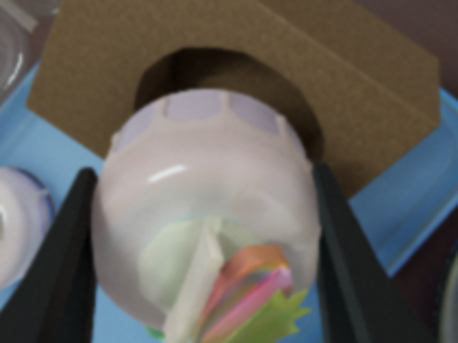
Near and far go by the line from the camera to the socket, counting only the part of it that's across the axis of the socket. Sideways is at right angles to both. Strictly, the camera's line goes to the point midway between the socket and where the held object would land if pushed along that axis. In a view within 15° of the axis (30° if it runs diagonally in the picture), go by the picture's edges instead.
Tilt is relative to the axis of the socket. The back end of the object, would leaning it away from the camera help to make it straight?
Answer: Yes
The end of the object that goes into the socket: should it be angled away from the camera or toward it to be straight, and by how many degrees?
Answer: Toward the camera, 16°
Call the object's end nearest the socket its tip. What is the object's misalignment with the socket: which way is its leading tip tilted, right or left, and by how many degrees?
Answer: Left, 16 degrees
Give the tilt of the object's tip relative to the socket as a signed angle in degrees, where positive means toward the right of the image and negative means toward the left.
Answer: -16°
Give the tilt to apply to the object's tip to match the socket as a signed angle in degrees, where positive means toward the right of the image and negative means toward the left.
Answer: +16°
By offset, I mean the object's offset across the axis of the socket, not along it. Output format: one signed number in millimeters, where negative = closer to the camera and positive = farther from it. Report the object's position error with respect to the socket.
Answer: 7.5
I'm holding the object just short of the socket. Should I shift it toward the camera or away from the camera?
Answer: I should shift it toward the camera.
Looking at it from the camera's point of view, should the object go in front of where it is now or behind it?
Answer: front
